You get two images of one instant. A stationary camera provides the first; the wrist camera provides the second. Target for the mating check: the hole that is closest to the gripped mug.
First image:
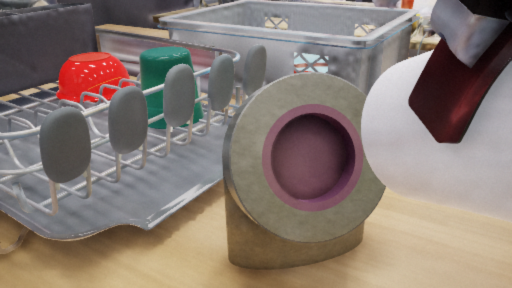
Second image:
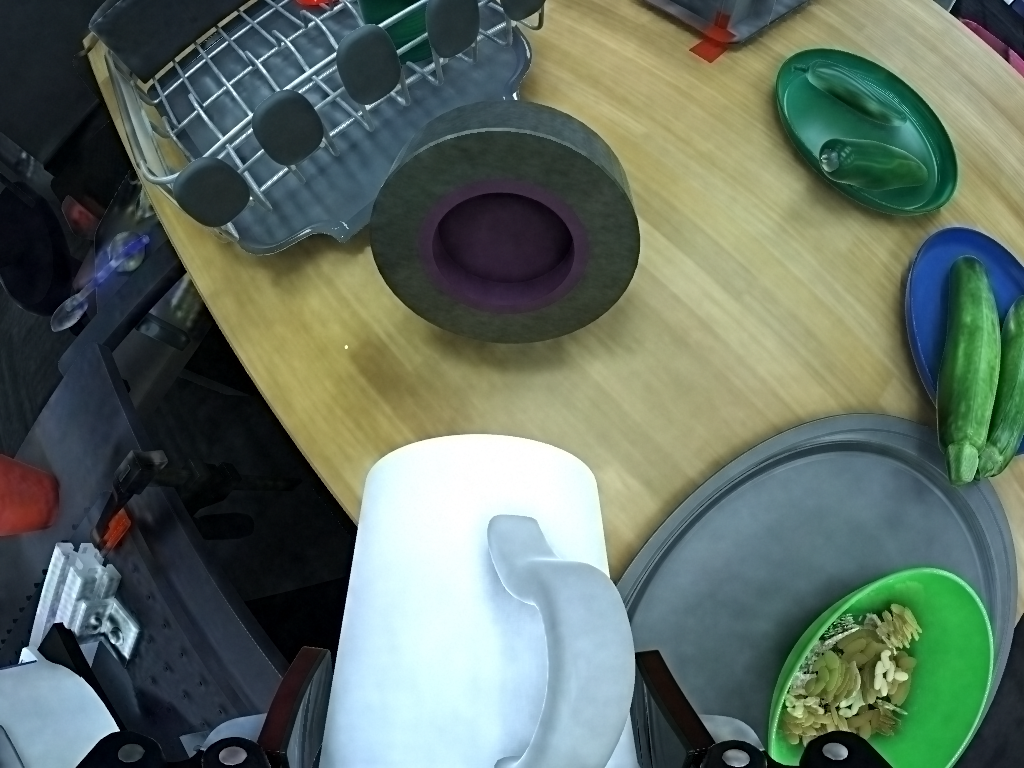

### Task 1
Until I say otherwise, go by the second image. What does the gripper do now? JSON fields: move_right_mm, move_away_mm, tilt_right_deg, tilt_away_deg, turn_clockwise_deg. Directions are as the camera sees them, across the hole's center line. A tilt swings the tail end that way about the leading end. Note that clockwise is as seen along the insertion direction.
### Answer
{"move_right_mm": -1.8, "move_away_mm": 17.4, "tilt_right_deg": -5, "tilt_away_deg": 2, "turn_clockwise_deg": 0}
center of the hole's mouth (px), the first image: [314, 157]
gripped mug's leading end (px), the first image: [422, 129]
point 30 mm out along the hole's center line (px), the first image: [330, 159]
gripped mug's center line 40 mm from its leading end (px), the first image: [496, 123]
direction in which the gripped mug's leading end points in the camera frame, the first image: [-0.31, 0.02, 0.95]
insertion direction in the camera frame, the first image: [-0.23, 0.00, 0.97]
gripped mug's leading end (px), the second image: [480, 495]
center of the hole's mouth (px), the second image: [502, 253]
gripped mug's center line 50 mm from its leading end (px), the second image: [480, 678]
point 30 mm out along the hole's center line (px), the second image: [497, 297]
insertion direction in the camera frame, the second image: [0.06, -0.79, 0.61]
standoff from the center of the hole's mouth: 127.3 mm
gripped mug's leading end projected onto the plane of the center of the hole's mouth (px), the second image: [510, 223]
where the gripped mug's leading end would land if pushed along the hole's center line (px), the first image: [318, 134]
